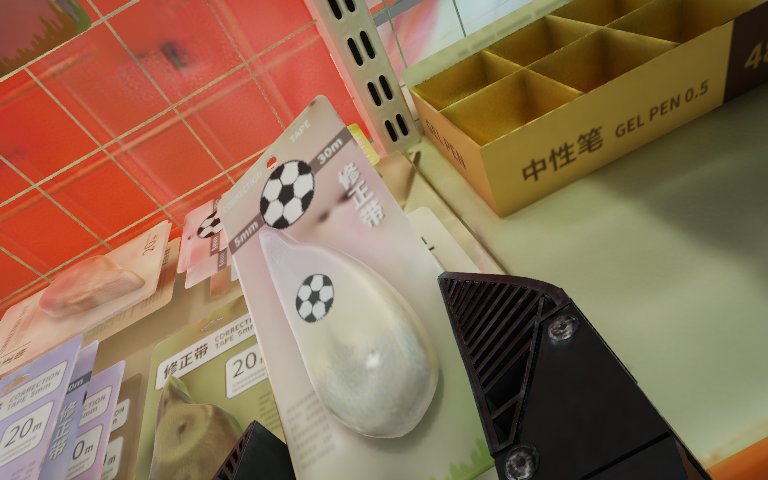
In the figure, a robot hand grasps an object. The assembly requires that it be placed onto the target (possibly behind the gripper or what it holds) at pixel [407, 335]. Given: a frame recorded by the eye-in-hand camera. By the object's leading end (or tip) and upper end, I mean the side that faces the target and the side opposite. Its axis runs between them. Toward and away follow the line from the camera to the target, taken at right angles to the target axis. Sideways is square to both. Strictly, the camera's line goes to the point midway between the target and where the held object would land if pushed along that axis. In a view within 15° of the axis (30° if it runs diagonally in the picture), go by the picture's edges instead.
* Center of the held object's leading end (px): [328, 281]
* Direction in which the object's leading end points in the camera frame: [0.52, 0.30, 0.80]
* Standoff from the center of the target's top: 55 mm
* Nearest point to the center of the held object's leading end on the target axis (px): [357, 259]
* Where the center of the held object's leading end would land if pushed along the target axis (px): [383, 353]

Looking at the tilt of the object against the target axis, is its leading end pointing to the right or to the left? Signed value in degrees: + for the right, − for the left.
20

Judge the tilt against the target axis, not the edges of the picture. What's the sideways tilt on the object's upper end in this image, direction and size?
Left, 20°

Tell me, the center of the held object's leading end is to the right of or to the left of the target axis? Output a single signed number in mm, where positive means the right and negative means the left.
-14

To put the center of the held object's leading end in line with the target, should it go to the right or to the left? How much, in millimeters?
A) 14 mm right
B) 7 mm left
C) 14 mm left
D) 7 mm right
A

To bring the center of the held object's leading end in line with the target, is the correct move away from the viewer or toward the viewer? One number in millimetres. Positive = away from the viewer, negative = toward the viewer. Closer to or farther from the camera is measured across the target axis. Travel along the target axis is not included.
0

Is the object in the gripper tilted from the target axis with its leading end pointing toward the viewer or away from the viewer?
Away

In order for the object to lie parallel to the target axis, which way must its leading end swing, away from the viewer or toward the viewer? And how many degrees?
Toward, 15 degrees
